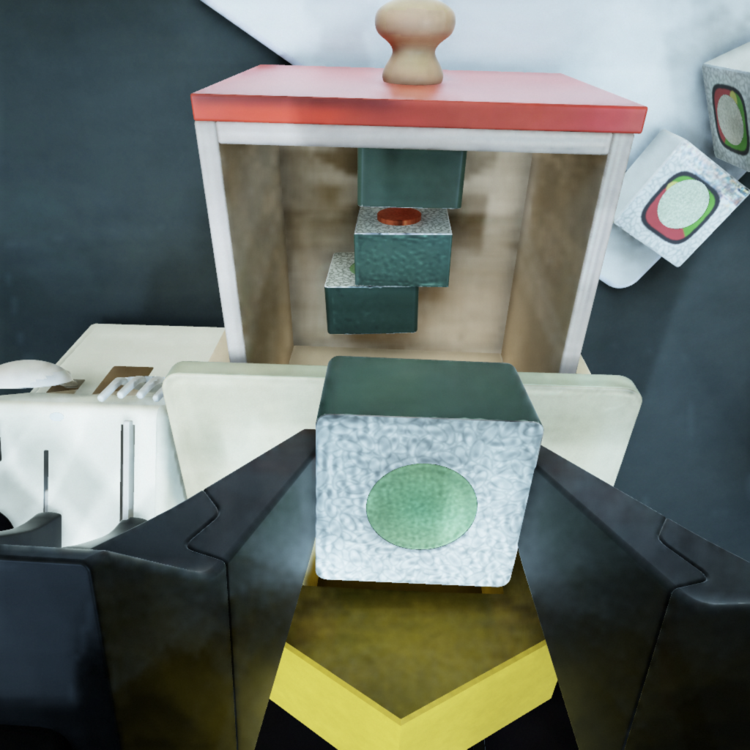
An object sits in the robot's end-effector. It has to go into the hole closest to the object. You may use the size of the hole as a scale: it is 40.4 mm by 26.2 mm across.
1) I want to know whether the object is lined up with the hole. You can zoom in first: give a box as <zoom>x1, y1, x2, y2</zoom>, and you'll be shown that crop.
<zoom>200, 250, 630, 680</zoom>
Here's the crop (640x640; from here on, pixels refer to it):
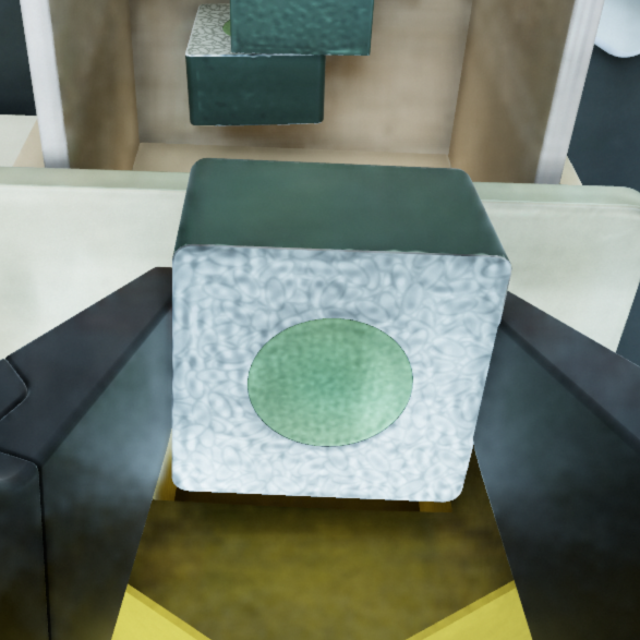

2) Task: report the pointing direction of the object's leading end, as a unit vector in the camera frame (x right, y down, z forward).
[-0.04, 0.89, 0.45]

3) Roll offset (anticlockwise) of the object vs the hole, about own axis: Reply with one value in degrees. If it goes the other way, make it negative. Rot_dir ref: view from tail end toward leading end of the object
2

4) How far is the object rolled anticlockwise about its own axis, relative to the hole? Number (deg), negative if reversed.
2

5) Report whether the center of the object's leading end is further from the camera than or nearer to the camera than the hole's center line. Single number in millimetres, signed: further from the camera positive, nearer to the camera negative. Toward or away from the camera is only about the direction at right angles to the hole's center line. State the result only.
-5.3

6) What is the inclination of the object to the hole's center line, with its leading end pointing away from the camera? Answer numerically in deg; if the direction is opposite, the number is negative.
-7

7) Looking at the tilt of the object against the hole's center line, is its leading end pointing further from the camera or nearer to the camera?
Nearer

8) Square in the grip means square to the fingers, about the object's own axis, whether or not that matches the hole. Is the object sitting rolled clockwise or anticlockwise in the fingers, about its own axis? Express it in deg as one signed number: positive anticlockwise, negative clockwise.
1

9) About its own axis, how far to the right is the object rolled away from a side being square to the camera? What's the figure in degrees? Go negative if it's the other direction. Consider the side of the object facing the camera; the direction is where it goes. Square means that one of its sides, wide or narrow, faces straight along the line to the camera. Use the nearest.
6

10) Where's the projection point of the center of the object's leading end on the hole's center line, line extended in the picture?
(302,406)

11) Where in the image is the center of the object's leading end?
(313,437)

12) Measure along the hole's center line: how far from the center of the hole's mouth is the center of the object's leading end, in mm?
4.9 mm

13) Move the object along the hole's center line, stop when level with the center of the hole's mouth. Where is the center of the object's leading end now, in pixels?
(311,460)

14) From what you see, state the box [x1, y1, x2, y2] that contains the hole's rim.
[150, 359, 452, 515]

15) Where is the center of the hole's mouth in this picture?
(301,430)

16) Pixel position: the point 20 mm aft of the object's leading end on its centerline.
(323,318)

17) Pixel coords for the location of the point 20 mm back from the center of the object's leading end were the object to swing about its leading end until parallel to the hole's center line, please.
(320,330)

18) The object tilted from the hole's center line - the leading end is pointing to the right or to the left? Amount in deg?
1 deg left

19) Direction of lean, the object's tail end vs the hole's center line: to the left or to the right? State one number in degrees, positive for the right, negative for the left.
1

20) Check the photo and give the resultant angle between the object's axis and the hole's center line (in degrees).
7
